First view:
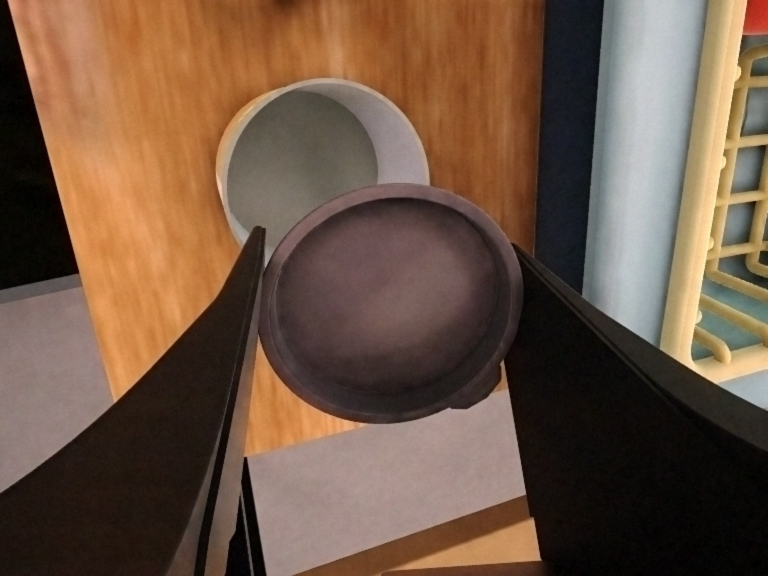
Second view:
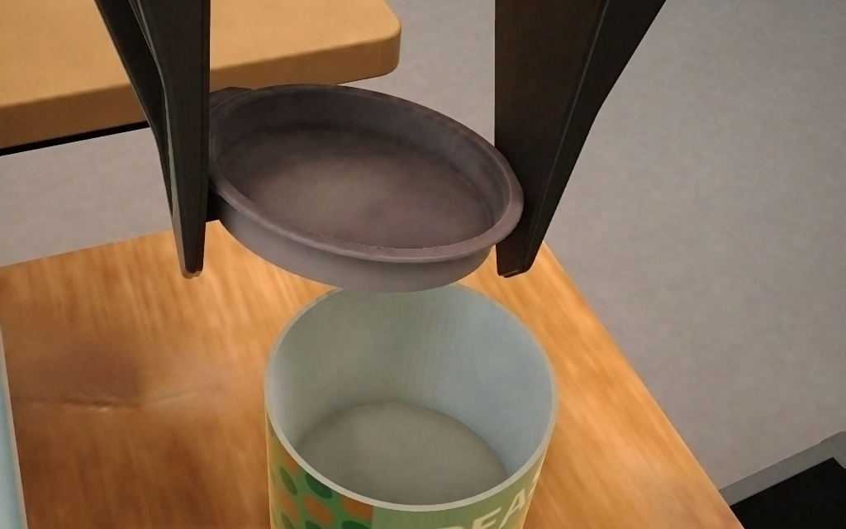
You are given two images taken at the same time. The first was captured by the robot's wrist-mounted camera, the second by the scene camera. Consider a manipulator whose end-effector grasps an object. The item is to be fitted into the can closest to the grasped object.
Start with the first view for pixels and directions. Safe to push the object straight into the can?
No. Swing the object's back end 11° to the right and 7° toward the top of the picture, pivoting on its leading end. Shift the object 6.7 mm to the left and 24.2 mm toward the top of the picture. Then slide it straight in.
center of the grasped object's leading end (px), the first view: (388,298)
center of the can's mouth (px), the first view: (332,191)
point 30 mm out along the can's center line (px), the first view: (361,207)
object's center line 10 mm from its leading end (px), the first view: (394,315)
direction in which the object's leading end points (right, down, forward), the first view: [-0.13, -0.42, 0.90]
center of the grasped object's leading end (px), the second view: (355,204)
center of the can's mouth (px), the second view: (412,381)
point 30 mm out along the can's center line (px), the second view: (422,285)
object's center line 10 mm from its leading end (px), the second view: (364,162)
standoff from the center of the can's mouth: 31.6 mm
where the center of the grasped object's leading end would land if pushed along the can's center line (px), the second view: (351,306)
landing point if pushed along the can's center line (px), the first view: (354,267)
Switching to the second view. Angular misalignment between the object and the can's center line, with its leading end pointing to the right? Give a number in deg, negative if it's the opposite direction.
-8
